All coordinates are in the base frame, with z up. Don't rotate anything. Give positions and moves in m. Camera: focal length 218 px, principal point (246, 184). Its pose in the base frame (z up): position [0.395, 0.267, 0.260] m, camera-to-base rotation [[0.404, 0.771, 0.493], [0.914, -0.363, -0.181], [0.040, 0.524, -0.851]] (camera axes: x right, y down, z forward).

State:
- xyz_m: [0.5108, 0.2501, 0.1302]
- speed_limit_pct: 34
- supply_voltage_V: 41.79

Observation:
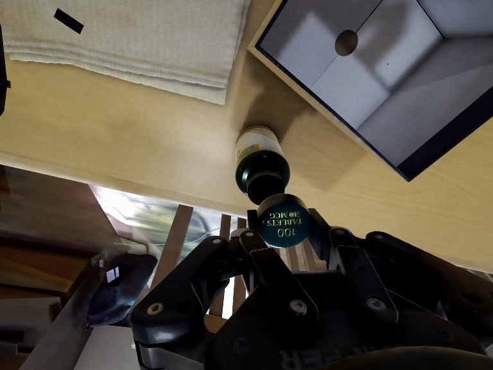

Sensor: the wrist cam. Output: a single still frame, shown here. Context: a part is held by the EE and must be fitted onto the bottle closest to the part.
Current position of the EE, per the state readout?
[0.5108, 0.2501, 0.1302]

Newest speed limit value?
34%

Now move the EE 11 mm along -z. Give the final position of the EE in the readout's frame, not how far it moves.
[0.5108, 0.2501, 0.1192]
